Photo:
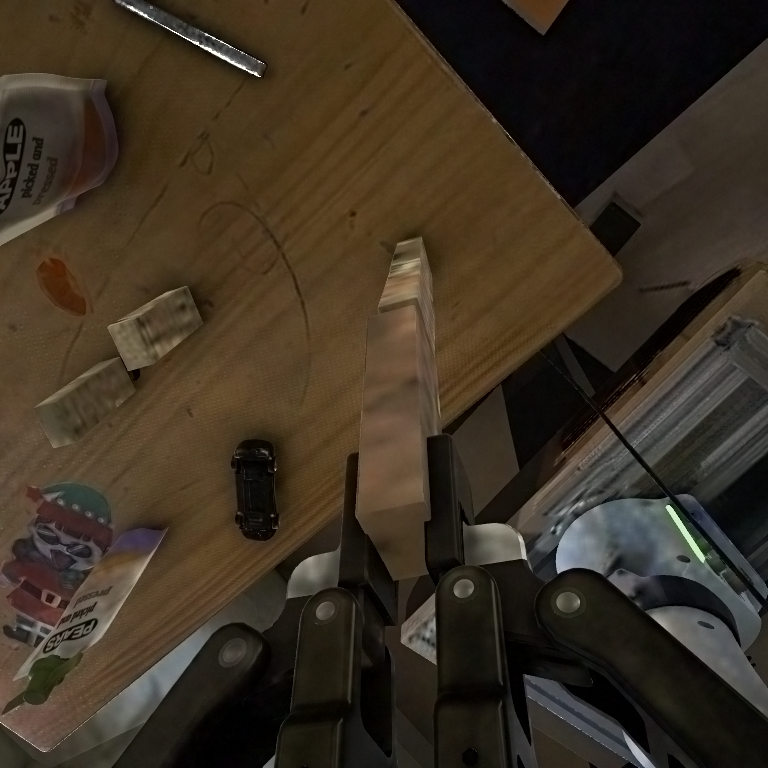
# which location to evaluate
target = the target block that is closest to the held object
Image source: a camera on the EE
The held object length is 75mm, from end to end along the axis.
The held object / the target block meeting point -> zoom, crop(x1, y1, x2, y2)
crop(260, 210, 680, 630)
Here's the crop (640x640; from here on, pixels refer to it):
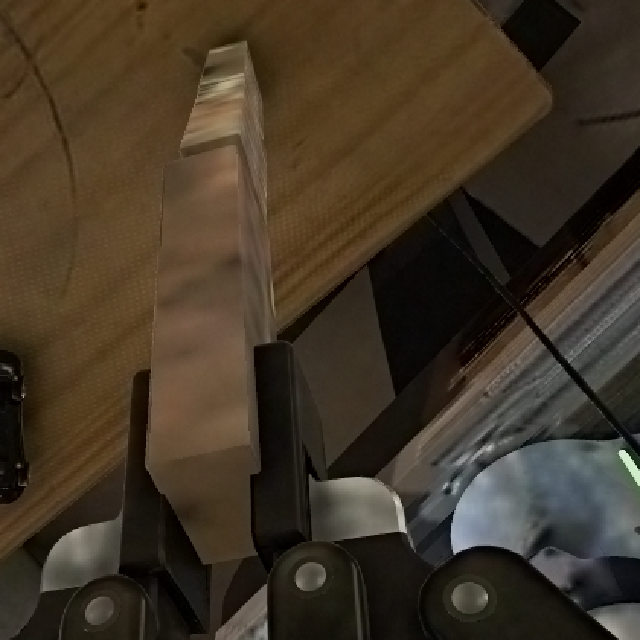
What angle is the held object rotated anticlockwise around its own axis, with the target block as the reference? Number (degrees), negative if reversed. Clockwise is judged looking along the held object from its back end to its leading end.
1
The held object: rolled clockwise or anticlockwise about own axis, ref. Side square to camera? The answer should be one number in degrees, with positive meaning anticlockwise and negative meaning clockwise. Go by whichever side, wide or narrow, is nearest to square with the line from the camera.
16
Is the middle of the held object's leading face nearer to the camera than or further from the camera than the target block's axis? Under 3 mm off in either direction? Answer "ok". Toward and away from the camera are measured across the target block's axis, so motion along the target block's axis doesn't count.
Nearer
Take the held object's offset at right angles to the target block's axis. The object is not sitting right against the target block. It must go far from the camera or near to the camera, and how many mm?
Far from the camera, by 8 mm.
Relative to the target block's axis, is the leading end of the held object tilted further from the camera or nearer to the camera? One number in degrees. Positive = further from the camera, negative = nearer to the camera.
-17
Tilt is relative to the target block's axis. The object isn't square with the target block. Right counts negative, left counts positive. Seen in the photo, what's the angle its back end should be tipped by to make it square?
6°
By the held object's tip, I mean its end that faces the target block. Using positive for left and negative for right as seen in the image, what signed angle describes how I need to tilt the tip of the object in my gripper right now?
-6°
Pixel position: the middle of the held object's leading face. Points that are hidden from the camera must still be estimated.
(217, 202)
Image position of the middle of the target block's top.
(223, 190)
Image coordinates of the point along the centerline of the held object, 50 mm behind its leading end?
(221, 380)
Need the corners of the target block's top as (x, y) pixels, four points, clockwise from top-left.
(177, 148), (239, 131), (267, 230), (207, 245)
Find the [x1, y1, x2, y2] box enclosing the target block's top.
[177, 131, 267, 245]
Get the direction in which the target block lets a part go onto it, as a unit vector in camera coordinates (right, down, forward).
[0.07, -0.37, 0.93]
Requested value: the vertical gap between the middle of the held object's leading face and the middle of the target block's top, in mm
35 mm
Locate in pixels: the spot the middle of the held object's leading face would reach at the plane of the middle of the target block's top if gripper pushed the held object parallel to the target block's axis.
(224, 155)
